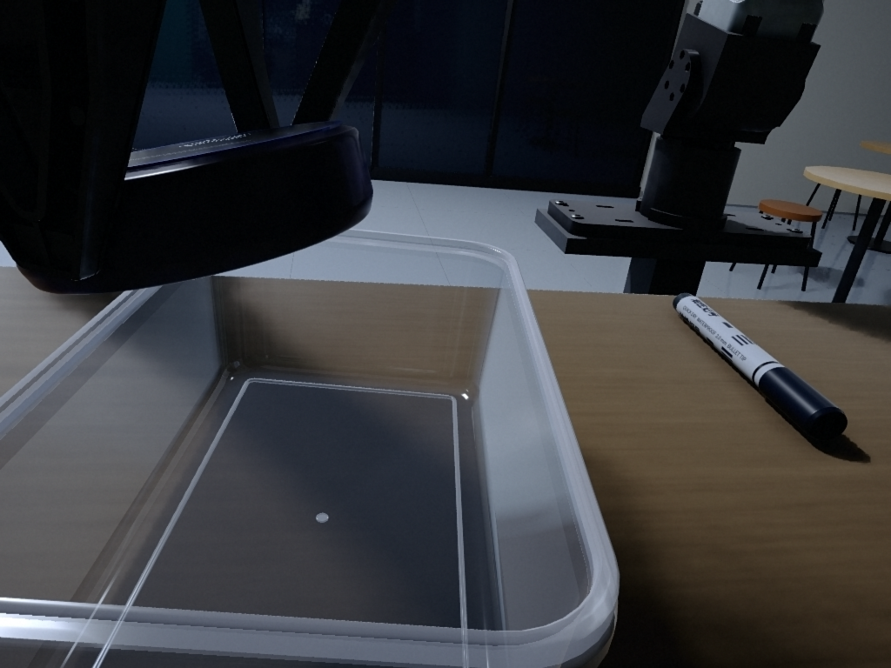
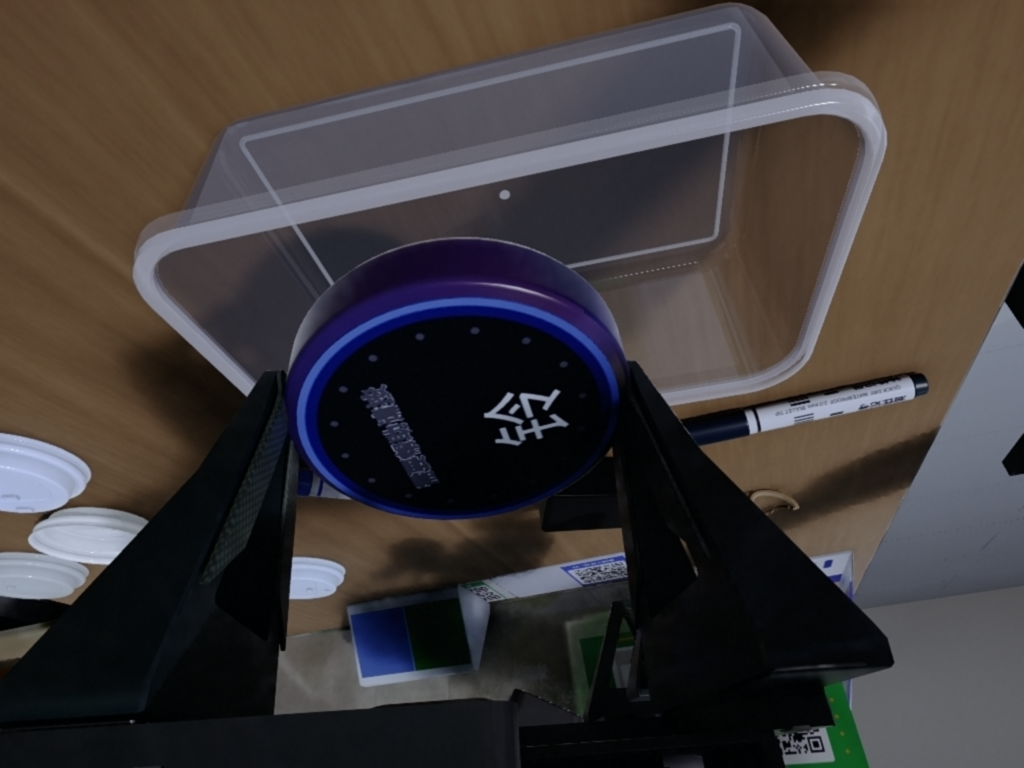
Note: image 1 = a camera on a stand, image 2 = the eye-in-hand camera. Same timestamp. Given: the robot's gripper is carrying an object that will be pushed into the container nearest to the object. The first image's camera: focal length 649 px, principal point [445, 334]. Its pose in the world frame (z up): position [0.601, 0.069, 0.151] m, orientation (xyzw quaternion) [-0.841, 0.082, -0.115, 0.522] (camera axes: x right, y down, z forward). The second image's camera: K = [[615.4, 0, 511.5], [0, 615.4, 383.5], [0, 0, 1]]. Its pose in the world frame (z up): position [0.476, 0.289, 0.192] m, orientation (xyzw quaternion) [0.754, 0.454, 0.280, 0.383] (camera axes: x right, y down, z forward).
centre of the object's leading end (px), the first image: [214, 238]
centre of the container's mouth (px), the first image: [328, 330]
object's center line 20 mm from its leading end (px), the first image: [189, 152]
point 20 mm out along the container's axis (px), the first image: [330, 262]
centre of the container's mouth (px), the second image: [518, 334]
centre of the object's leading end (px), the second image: [459, 368]
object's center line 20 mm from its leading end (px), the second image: [461, 422]
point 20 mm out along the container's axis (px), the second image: [524, 386]
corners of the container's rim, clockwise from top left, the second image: [113, 263], [895, 97], [794, 382], [320, 459]
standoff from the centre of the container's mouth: 28.1 mm
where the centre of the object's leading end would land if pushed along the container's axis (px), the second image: [456, 288]
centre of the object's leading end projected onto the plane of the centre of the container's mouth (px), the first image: [219, 343]
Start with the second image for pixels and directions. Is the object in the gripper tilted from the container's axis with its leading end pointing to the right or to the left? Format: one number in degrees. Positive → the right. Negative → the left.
-1
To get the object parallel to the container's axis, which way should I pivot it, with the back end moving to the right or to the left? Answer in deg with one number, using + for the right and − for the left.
-1
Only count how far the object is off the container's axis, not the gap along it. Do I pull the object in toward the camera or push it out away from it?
Push it out away from the camera, 23.2 mm.
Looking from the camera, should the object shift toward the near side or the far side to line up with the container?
Far side
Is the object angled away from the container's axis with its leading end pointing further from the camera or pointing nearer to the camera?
further
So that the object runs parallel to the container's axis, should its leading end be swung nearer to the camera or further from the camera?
nearer
